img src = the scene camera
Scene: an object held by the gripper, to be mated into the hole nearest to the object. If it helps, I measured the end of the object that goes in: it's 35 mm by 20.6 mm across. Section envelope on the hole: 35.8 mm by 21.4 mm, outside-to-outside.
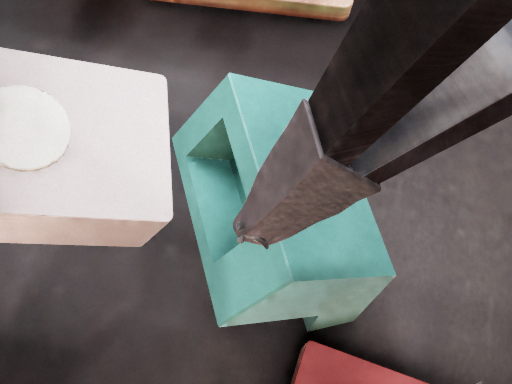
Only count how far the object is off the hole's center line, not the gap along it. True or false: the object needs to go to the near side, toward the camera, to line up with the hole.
False
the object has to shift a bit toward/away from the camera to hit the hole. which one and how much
away, 16 mm
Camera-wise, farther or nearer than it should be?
Nearer
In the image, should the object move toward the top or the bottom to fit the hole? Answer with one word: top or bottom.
bottom
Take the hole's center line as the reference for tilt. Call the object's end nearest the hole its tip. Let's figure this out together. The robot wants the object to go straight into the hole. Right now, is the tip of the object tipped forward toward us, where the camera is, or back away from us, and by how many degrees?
Forward toward us, 12 degrees.
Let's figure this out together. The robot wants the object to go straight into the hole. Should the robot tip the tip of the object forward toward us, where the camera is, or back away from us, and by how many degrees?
Back away from us, 12 degrees.
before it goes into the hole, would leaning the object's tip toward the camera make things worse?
yes
